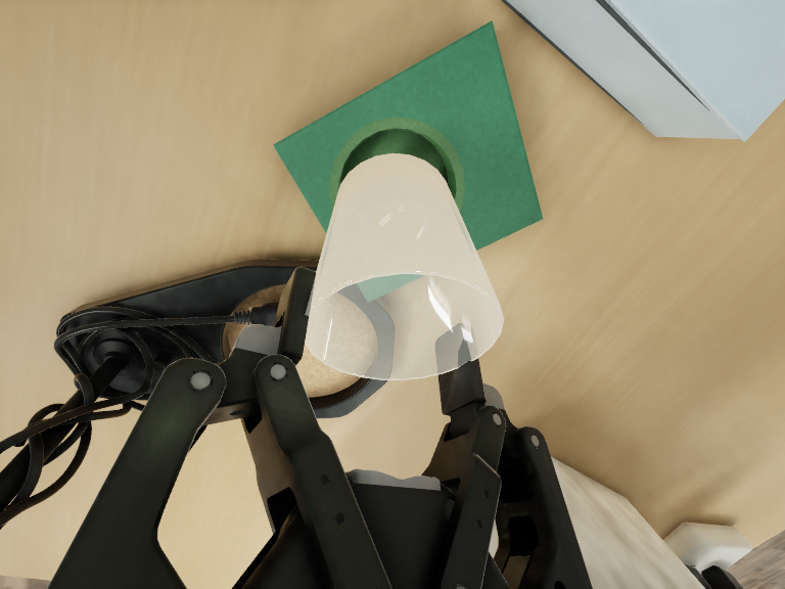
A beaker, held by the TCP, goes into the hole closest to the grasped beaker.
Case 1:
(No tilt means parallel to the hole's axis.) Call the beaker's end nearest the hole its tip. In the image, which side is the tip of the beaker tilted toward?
Right
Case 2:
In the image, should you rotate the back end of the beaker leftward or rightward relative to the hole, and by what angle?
Rightward, 3°
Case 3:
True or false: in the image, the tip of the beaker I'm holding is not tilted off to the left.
True
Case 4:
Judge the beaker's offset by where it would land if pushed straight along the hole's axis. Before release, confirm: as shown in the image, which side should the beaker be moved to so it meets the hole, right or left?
Right
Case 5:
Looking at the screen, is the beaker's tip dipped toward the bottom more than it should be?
No
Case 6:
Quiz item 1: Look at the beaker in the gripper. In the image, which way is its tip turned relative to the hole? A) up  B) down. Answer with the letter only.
A
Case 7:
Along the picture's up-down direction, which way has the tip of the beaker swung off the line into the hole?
Upward
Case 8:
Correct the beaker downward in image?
No
